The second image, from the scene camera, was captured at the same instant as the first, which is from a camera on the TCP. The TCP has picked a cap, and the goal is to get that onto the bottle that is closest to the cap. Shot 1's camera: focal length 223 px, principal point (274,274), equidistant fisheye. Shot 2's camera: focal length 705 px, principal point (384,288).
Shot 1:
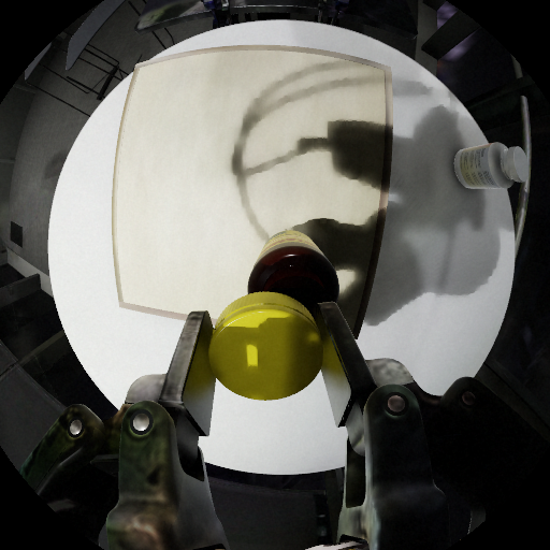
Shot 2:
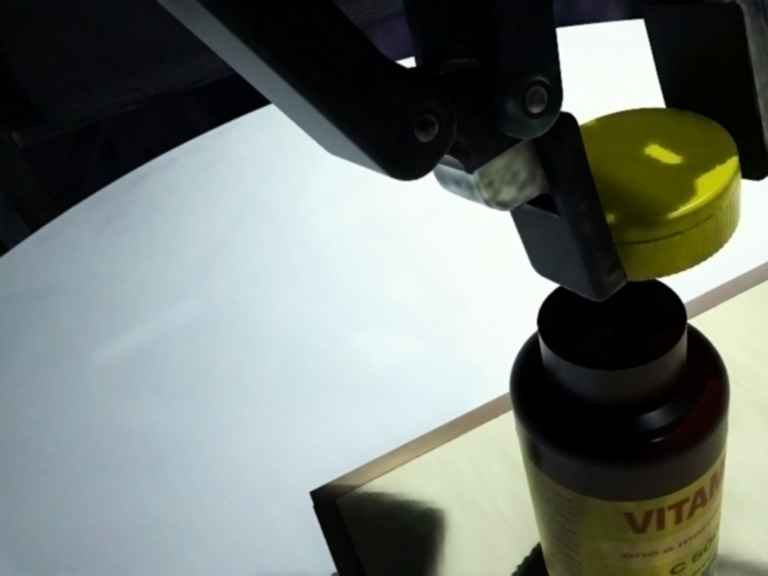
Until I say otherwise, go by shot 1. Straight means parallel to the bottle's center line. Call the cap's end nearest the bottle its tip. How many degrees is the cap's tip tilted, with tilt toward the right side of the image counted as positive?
-5.4°
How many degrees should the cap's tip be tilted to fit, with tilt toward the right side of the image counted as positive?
5.4°
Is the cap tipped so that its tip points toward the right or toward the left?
Its tip points toward the left.
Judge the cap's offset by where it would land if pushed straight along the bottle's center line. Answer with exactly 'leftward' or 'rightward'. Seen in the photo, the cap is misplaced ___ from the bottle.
leftward
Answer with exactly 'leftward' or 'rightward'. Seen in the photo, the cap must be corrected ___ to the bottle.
rightward
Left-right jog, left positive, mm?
-12 mm
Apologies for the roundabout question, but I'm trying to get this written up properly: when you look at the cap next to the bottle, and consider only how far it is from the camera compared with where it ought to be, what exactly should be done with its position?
Move it closer to the camera
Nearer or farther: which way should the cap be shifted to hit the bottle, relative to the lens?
Nearer
